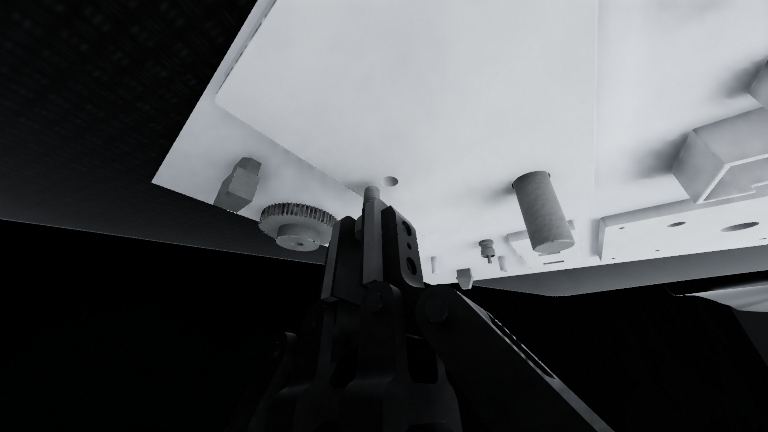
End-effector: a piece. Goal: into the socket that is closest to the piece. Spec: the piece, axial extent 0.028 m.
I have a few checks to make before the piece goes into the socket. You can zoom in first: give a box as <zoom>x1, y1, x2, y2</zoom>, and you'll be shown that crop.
<zoom>330, 140, 430, 240</zoom>
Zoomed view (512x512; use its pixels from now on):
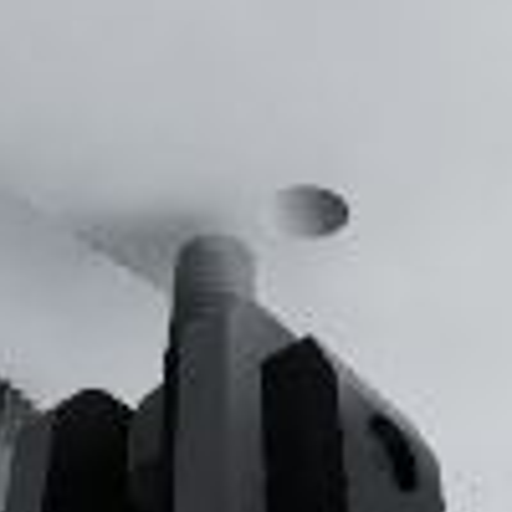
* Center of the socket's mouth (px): (304, 214)
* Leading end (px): (216, 262)
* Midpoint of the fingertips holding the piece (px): (201, 474)
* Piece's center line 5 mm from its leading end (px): (213, 298)
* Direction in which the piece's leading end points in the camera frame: [0.03, -0.78, 0.63]
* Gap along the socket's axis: 5 mm
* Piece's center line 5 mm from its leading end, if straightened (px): (214, 304)
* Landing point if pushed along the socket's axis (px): (218, 218)

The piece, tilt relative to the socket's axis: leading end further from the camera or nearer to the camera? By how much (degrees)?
Further, 10.9°

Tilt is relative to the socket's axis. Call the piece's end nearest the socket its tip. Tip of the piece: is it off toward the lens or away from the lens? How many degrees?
Away from the lens, 10.9°
